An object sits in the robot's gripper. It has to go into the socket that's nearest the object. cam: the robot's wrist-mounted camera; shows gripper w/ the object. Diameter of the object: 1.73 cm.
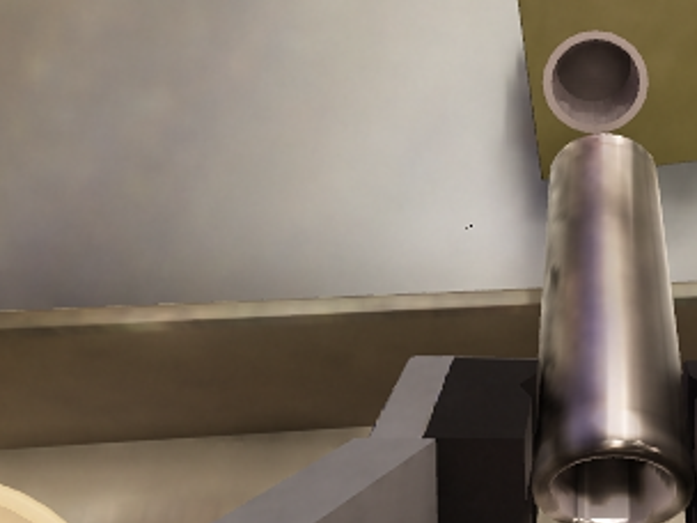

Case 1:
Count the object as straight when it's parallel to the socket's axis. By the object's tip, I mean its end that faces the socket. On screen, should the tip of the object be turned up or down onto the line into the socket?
down
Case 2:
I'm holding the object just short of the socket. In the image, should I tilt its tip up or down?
Down
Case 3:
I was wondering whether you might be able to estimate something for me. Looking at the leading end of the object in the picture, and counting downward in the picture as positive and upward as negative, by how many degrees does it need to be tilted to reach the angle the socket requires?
+25°
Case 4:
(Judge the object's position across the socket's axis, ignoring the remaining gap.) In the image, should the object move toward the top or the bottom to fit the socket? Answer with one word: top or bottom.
top
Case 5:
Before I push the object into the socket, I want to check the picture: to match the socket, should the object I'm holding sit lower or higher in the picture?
higher
